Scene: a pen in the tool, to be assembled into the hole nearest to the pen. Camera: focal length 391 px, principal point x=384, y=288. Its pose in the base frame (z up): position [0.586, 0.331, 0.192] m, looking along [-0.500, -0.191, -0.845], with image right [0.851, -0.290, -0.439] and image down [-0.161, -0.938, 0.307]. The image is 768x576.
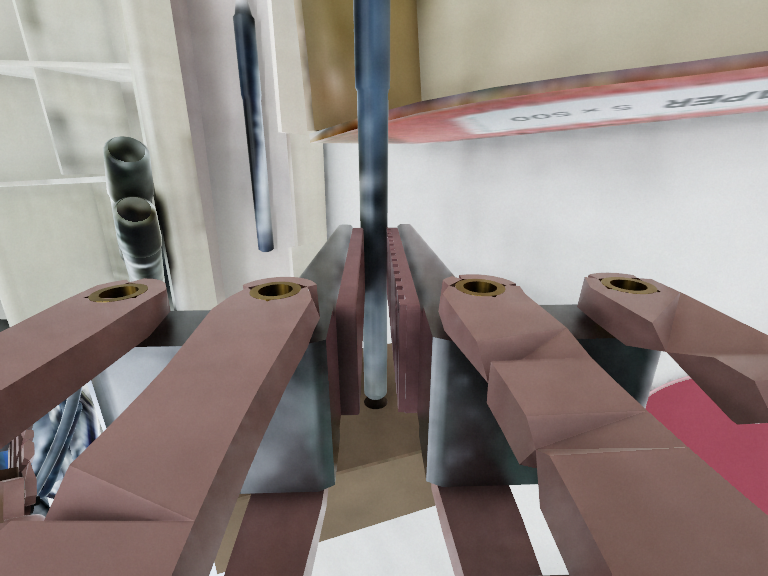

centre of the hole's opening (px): x=375, y=401
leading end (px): x=375, y=394
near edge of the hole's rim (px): x=375, y=409
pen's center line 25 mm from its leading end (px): x=375, y=331
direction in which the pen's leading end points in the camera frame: [0.00, 0.91, 0.42]
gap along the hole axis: 5.0 mm
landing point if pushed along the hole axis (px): x=375, y=406

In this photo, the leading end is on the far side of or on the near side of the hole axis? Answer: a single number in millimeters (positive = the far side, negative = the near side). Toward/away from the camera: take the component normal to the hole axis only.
-2.5

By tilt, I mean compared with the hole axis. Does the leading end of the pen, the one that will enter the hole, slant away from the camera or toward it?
away

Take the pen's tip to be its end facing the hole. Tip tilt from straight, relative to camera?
4° away from the camera.

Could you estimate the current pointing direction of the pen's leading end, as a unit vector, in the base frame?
[-0.36, -0.93, -0.07]

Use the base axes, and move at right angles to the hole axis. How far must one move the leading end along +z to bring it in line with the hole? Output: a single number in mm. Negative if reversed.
-2.2

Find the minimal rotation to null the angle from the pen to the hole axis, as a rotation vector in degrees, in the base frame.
[-4, 1, 1]

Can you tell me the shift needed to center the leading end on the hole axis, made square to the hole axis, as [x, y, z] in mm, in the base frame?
[-1.0, 0.4, -2.2]
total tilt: 4°
